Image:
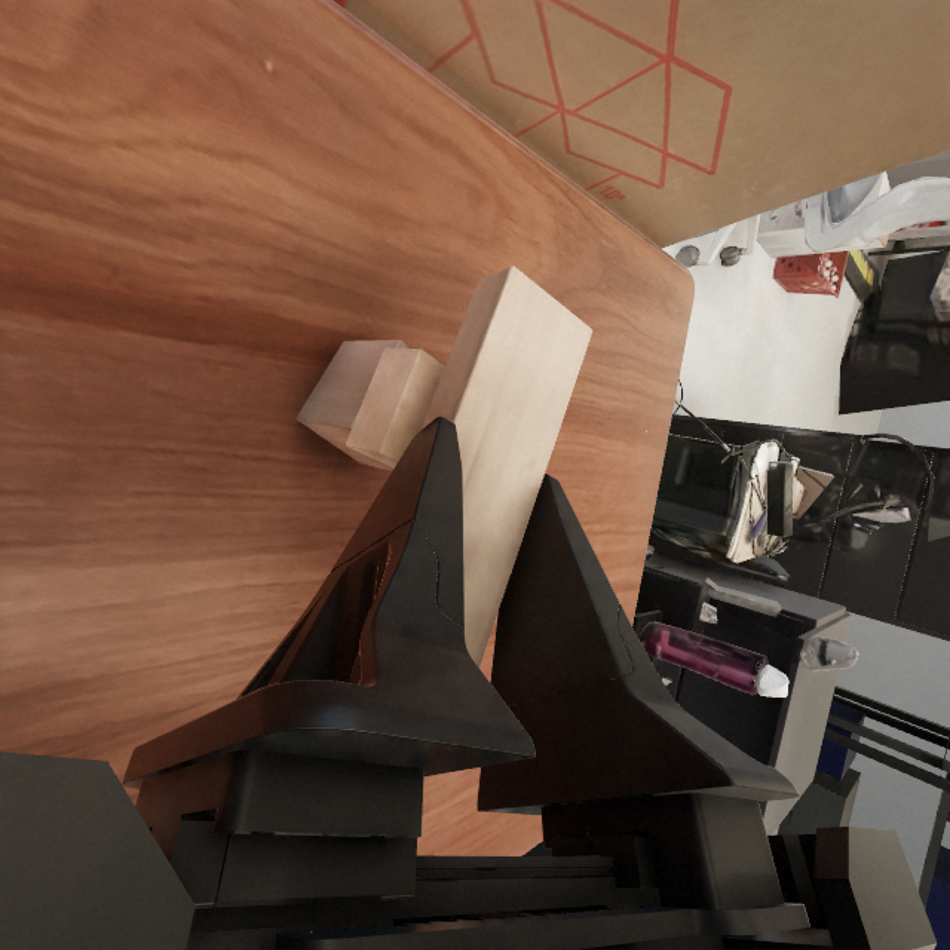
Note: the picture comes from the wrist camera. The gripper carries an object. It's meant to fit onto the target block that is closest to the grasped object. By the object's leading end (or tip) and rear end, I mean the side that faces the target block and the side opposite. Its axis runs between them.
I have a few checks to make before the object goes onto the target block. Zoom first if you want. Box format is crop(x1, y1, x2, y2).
crop(170, 160, 700, 690)
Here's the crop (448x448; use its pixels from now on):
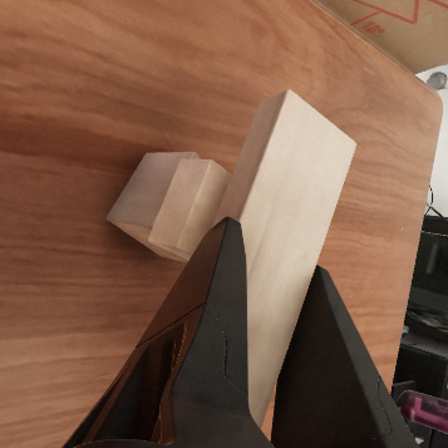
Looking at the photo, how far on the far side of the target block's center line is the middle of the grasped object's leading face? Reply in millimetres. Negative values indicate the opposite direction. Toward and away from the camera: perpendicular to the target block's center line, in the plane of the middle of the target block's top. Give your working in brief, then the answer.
Leading end at [246, 259], target block at [227, 222]
Gap along the axis ≈ 11.4 mm
Pushed straight on, it lands at [220, 253]
Its miss has a component of 0.7 px to the near side
Scale that way ≈ 2.37 px/mm
Offset = 0.7 / 2.37 = 0.3 mm
=> -0.3
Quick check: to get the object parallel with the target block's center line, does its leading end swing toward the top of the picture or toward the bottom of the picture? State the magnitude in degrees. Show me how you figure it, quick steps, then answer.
Leading end at [246, 259]
10 mm back along its center line: [265, 260]
If it were straight, that would be at [270, 265]
The difference has a component of 3.7 px toward the top of the picture
At about 3.58 px/mm, that's 3.7 / 3.58 = 1.0 mm
Its rear end leans asin(1.0 / 10) = 6° that way, so its leading end points toward the bottom of the picture
=> up, 6°
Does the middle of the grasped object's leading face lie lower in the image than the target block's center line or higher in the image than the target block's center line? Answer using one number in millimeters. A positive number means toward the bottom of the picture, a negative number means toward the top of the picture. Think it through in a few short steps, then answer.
Leading end at [246, 259], target block at [227, 222]
Gap along the axis ≈ 11.4 mm
Pushed straight on, it lands at [220, 253]
Its miss has a component of 31.4 px toward the bottom of the picture
Scale that way ≈ 3.21 px/mm
Offset = 31.4 / 3.21 = 9.8 mm
=> 9.8
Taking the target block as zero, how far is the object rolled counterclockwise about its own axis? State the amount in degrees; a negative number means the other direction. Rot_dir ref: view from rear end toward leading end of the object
-1
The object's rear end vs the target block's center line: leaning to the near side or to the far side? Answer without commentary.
near side
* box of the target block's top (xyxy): [175, 157, 271, 280]
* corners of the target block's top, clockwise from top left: [212, 157], [271, 200], [240, 280], [175, 248]
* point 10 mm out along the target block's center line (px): [250, 226]
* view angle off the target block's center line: 43°
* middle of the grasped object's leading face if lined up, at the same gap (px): [253, 227]
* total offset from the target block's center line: 9.8 mm
